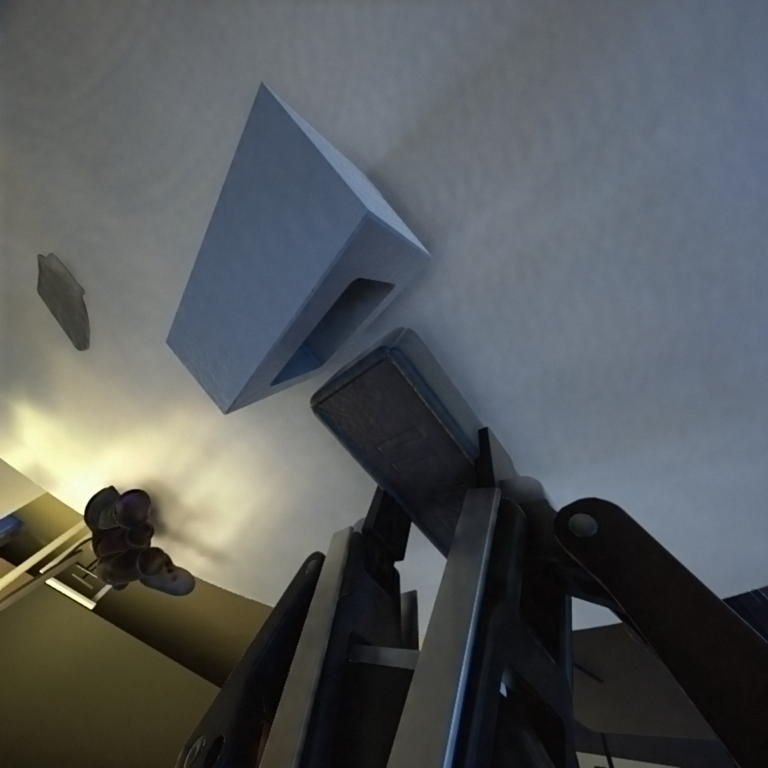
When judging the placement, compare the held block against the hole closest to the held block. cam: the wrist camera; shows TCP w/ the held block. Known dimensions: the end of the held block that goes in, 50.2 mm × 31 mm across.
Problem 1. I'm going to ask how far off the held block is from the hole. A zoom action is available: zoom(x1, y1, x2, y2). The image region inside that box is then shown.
zoom(130, 150, 600, 620)
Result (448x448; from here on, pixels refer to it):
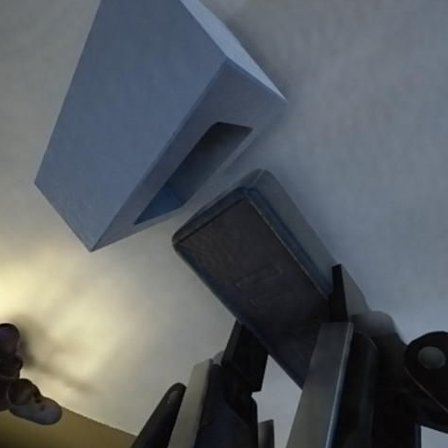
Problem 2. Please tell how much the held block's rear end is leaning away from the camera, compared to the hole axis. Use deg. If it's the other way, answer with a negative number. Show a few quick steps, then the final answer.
If it were straight, the held block would be seen about 80° from end-on
It's seen about 94° from end-on
Its rear end leans 94 - 80 = 14° away from the camera, so its leading end points toward the camera
=> 14
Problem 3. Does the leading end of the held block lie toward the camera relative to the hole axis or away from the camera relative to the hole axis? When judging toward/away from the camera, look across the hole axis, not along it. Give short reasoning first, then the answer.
Leading end at (213, 200), hole at (193, 176)
Gap along the axis ≈ 9.3 mm
Pushed straight in, it lands at (200, 184)
Its miss has a component of 10.6 px away from the camera
Scale that way ≈ 0.67 px/mm
Offset = 10.6 / 0.67 = 15.8 mm
=> away
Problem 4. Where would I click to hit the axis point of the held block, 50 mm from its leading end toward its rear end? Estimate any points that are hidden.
(278, 280)
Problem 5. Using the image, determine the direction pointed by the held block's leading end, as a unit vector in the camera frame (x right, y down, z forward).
[-0.61, -0.76, -0.21]
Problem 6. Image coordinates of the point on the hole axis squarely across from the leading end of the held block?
(209, 195)
